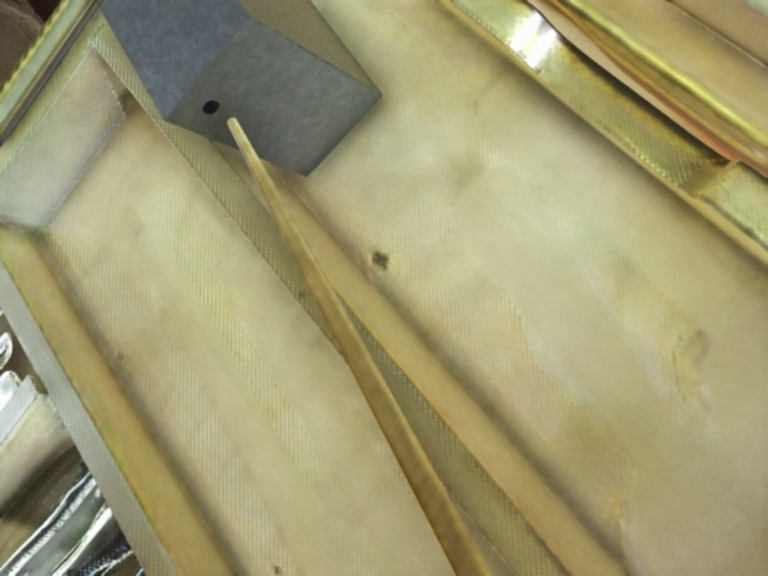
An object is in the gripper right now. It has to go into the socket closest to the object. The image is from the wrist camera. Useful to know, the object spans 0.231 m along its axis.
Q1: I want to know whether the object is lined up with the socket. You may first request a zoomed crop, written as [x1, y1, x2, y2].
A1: [150, 90, 290, 230]
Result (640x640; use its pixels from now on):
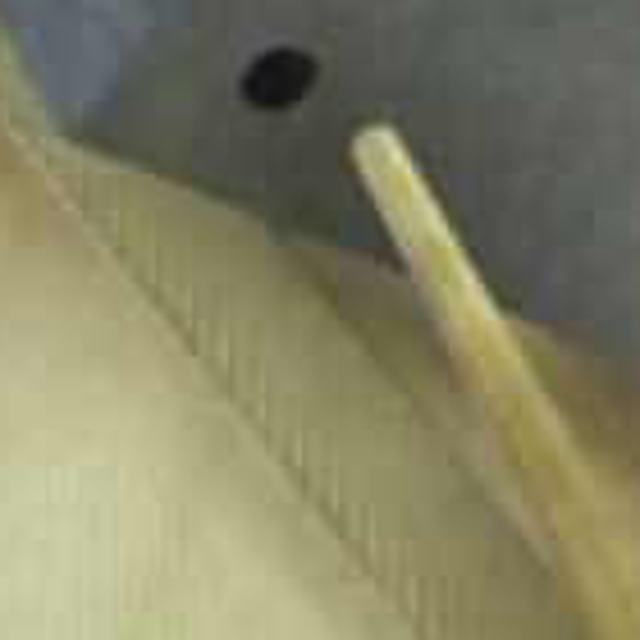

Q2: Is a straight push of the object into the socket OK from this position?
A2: No. Swing the object's back end 3.1 degrees right, pivoting on its leading end. Shift the object 3.1 mm left and 1.4 mm to the far side. Then guide it straight in.

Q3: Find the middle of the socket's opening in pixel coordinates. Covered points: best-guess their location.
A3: [278, 79]

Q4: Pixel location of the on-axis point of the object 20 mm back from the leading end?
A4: [491, 363]

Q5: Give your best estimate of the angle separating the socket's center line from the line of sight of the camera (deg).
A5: 46.9

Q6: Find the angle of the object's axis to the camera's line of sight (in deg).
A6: 48.7

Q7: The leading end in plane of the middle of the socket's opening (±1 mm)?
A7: no

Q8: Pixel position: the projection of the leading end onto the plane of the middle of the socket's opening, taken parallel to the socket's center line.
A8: [310, 42]

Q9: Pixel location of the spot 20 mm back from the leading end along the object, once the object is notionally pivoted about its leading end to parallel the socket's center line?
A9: [505, 353]

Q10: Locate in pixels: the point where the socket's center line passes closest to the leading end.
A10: [340, 180]
